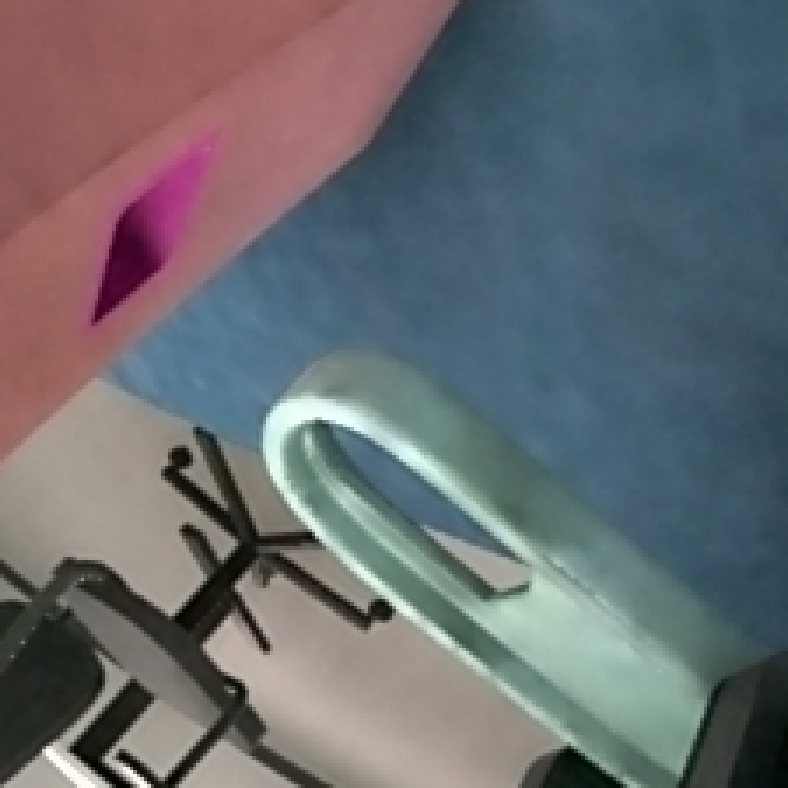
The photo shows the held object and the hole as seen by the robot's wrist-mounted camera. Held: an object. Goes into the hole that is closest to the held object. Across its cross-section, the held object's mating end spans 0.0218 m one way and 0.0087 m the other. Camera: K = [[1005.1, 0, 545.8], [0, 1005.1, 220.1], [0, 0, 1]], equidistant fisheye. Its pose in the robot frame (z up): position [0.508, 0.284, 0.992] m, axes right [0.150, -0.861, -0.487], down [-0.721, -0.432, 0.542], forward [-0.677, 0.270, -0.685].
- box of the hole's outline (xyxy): [90, 141, 212, 328]

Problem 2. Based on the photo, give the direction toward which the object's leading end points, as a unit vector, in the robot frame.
[0.38, 0.92, 0.02]

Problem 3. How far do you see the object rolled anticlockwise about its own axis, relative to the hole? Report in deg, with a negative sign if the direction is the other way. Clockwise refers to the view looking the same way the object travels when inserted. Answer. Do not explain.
-12
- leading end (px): (290, 387)

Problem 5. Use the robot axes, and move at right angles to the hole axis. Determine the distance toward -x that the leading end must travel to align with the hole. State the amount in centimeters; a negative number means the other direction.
+0.49
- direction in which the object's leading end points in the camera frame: [-0.75, -0.66, -0.02]

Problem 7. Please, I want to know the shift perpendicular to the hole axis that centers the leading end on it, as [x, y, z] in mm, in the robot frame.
[-4.9, 2.1, -2.9]
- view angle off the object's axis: 87 degrees
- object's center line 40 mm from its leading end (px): (612, 654)
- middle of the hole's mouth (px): (145, 241)

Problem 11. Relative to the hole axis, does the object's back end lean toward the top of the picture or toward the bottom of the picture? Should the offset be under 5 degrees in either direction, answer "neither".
neither
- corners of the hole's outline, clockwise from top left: (118, 211), (212, 141), (166, 265), (90, 328)

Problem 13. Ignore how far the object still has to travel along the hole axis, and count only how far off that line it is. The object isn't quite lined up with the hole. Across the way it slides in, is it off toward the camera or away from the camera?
toward
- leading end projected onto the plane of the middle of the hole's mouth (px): (133, 231)
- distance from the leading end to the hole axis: 0.61 cm
